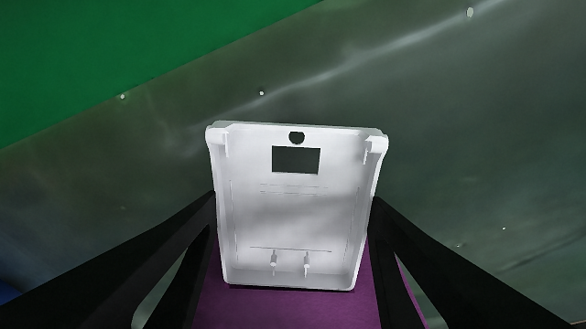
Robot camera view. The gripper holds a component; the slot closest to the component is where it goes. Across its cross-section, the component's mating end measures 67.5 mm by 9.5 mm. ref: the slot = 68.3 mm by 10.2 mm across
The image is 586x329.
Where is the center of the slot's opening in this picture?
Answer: (289, 282)

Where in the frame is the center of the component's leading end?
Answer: (289, 280)

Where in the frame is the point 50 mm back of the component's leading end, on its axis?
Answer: (293, 206)

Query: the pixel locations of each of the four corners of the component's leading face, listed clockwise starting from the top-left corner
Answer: (230, 269), (349, 275), (351, 291), (225, 284)

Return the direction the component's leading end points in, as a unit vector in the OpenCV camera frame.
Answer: [-0.04, 0.87, 0.49]

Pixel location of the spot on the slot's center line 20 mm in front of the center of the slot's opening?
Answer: (291, 254)

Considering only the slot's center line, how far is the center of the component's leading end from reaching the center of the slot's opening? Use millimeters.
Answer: 1 mm

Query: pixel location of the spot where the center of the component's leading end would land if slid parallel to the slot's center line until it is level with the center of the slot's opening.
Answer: (289, 281)

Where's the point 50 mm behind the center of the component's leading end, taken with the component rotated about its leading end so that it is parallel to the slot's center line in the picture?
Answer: (293, 201)

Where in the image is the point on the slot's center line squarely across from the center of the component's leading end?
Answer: (289, 281)

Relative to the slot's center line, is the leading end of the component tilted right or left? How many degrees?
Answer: 0 degrees

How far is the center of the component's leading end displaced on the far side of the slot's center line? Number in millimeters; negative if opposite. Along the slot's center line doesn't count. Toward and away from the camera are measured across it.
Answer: 1

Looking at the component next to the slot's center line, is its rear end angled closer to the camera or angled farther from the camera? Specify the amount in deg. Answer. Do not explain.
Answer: Closer, 4 degrees

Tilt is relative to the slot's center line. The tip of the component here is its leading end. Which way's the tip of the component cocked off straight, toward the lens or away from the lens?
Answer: Away
